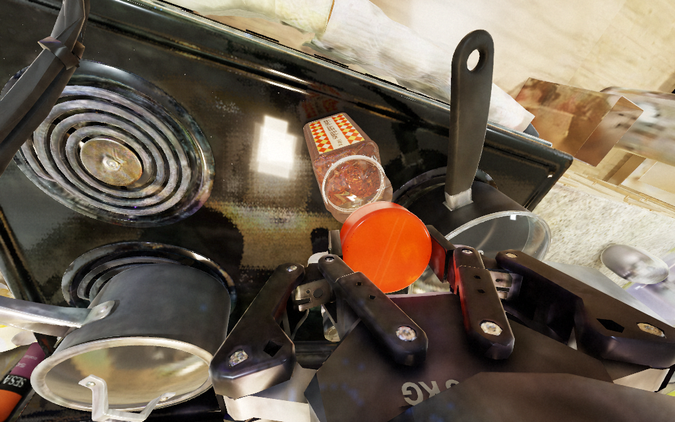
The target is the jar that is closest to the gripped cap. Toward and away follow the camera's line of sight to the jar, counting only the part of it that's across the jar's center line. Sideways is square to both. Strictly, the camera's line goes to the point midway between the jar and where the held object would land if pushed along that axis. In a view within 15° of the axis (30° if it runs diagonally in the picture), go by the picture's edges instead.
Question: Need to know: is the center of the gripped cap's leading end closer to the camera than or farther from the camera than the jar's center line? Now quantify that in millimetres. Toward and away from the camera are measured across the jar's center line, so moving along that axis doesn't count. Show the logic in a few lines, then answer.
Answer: Leading end at [379, 240], jar at [361, 199]
Gap along the axis ≈ 32.4 mm
Pushed straight on, it lands at [366, 214]
Its miss has a component of 15.3 px farther from the camera
Scale that way ≈ 1.02 px/mm
Offset = 15.3 / 1.02 = 15.0 mm
Answer: Farther, 15.0 mm

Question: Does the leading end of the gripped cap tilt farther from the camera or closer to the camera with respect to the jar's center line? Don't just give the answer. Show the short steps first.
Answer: If it were straight, the gripped cap would be seen about 46° from end-on
It's seen about 25° from end-on
Its rear end leans 46 - 25 = 21° closer to the camera, so its leading end points farther from the camera
Answer: Farther

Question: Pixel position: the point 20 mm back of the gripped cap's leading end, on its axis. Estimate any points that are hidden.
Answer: [387, 252]

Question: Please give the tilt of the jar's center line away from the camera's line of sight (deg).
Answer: 35°

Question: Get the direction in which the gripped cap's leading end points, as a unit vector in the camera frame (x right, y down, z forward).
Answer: [-0.08, -0.23, 0.97]

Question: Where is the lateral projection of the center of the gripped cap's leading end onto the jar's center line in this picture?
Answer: [374, 225]

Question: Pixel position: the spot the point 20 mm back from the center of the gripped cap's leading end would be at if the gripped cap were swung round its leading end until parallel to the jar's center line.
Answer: [390, 261]
